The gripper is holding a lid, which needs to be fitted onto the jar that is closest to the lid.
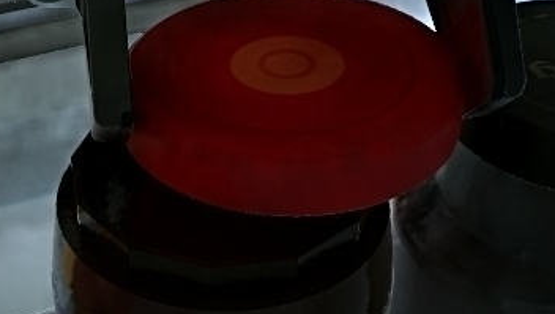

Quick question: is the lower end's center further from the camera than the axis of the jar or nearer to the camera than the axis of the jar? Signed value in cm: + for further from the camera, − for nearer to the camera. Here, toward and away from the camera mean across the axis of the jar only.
1.0
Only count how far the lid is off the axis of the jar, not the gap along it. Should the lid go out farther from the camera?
No
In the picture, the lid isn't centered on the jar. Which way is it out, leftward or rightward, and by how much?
Rightward, 12 mm
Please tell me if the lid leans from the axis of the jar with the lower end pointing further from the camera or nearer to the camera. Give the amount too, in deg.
1 degree nearer
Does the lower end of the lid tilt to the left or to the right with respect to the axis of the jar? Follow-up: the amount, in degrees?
1 degree right
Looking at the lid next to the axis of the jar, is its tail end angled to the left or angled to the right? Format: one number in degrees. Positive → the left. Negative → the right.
1
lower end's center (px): [285, 112]
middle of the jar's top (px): [219, 164]
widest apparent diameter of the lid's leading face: 340 px
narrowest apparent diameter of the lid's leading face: 186 px
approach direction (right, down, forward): [0.06, 0.80, 0.60]
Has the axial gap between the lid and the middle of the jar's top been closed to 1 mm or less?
no
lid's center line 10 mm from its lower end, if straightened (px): [288, 69]
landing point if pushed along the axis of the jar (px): [283, 134]
